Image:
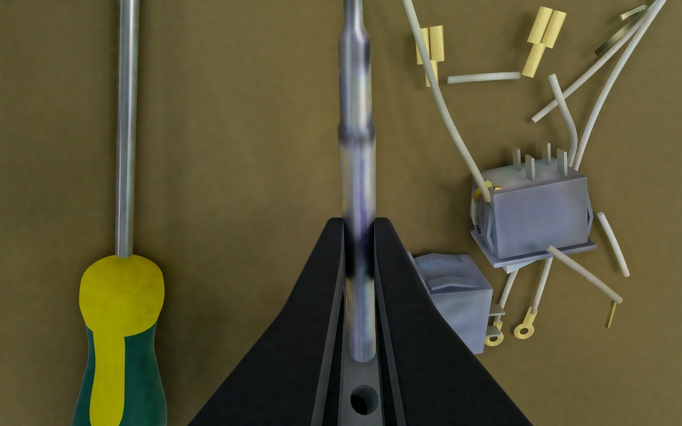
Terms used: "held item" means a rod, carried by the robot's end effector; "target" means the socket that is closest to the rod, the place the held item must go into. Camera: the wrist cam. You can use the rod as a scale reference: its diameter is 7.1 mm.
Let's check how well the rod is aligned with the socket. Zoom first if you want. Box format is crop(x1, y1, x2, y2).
crop(310, 246, 490, 426)
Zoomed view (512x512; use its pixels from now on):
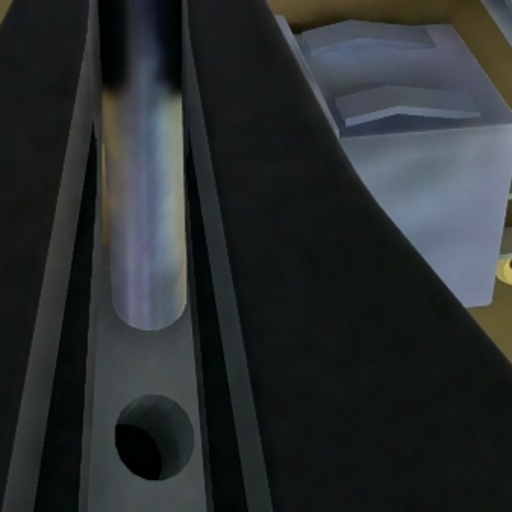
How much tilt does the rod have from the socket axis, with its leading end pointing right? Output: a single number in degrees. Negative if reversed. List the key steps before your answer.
Leading end at [149, 304]
30 mm back along its center line: [143, 84]
If it were straight, that would be at [214, 211]
The difference has a component of 60.1 px left
At about 12.29 px/mm, that's 60.1 / 12.29 = 4.9 mm
Its rear end leans asin(4.9 / 30) = 9° that way, so its leading end points right
So: +9
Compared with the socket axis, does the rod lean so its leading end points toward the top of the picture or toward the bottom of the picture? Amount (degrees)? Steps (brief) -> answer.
Leading end at [149, 304]
30 mm back along its center line: [143, 84]
If it were straight, that would be at [214, 211]
The difference has a component of 136.2 px toward the top of the picture
At about 11.93 px/mm, that's 136.2 / 11.93 = 11.4 mm
Its rear end leans asin(11.4 / 30) = 22° that way, so its leading end points toward the bottom of the picture
So: 22° down
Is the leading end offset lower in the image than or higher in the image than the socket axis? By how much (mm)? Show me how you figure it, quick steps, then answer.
Leading end at [149, 304], socket at [154, 437]
Gap along the axis ≈ 12.2 mm
Pushed straight in, it lands at [129, 332]
Its miss has a component of 104.2 px toward the top of the picture
Scale that way ≈ 10.17 px/mm
Offset = 104.2 / 10.17 = 10.2 mm
So: 10.2 mm higher
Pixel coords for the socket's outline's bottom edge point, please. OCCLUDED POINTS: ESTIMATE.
[155, 481]
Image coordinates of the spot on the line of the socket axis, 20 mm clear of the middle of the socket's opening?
[193, 402]
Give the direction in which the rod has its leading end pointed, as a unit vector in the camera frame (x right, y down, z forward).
[0.05, 0.79, 0.61]
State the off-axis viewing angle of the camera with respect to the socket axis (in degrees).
13
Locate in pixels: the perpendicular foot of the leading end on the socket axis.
[177, 417]
